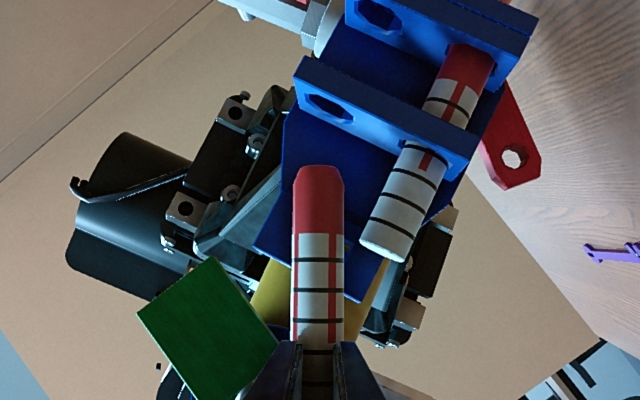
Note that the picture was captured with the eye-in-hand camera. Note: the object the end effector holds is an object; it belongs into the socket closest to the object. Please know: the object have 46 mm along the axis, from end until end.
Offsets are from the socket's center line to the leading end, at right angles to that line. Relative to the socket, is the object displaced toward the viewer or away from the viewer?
Toward the viewer

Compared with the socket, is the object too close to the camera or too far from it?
Too close

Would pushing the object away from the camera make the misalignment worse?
No

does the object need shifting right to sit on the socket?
no

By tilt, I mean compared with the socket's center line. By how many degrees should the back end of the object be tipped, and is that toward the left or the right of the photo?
26°, toward the left.

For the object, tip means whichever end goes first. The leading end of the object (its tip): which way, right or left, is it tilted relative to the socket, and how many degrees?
Left, 26°

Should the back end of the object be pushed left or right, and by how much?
Left, 26°
